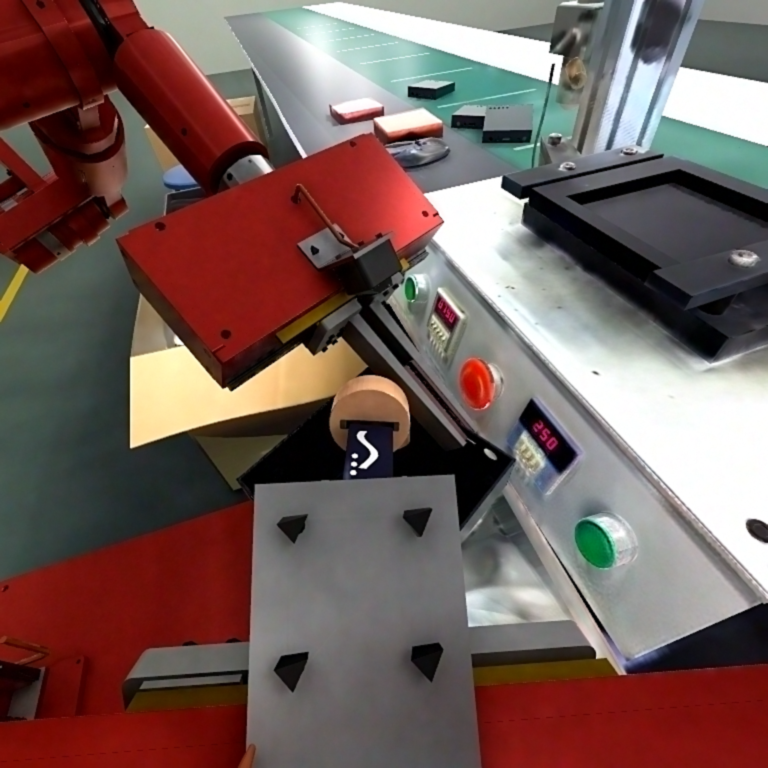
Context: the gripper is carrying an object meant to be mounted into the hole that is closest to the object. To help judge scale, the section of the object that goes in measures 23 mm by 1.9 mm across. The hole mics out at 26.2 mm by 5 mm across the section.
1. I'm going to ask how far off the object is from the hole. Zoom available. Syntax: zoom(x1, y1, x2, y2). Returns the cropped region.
zoom(330, 390, 430, 490)
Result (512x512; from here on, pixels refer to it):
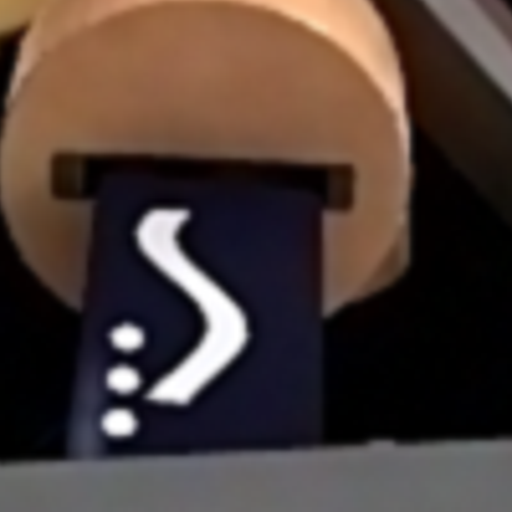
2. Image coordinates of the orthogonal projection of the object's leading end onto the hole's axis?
(201, 200)
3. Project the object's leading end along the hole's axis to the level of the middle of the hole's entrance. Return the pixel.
(211, 167)
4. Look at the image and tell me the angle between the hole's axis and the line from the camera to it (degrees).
31.2°
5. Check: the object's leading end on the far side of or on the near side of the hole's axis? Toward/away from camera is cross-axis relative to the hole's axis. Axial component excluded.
Near side
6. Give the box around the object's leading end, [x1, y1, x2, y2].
[97, 168, 323, 202]
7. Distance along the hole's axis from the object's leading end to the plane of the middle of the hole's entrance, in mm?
3.7 mm
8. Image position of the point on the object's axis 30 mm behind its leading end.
(198, 419)
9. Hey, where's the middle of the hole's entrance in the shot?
(202, 181)
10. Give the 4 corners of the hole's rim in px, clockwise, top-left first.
(77, 155), (329, 166), (326, 207), (77, 196)
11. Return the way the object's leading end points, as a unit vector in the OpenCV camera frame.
[0.01, -0.62, 0.78]
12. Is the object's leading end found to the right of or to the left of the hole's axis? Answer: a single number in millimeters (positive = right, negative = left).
0.8
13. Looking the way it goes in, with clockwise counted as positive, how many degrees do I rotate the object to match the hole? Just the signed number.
-4.1
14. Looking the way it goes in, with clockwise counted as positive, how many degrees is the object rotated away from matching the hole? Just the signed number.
+4.1
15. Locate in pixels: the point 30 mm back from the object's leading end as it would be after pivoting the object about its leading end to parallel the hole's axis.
(198, 361)
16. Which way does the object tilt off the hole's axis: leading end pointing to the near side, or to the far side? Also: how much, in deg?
Near side, 13.2°
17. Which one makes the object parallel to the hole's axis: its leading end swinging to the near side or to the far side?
Far side
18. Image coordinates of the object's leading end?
(210, 185)
